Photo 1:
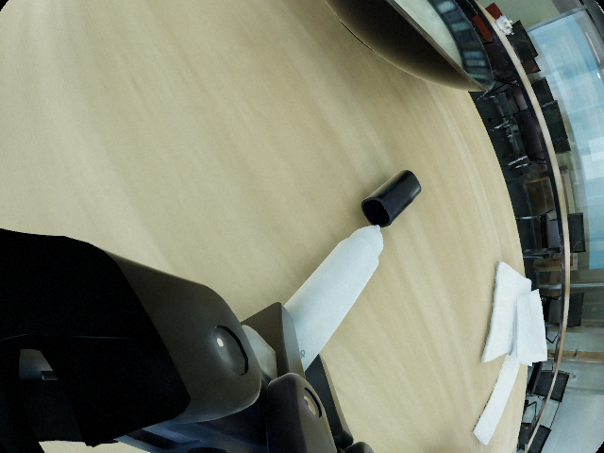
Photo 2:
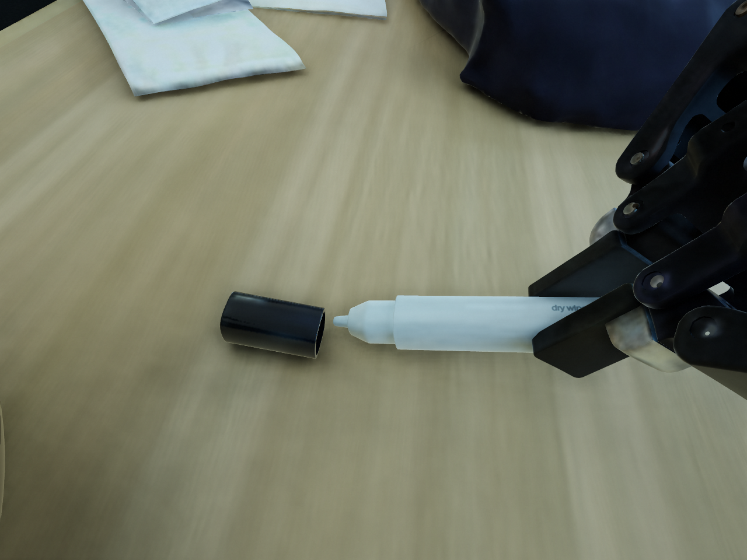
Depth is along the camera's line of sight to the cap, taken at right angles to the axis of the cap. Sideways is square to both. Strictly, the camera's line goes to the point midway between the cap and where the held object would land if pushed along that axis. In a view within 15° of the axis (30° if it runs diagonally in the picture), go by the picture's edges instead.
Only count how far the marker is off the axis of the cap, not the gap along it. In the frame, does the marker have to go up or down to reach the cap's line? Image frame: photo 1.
It has to go up in the frame.
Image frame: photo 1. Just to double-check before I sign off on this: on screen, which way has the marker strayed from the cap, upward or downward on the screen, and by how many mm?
Downward, 5.8 mm
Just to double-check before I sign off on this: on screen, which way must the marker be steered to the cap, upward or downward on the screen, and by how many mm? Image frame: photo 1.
Upward, 5.8 mm
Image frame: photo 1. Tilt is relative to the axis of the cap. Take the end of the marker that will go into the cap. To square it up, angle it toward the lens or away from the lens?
Toward the lens
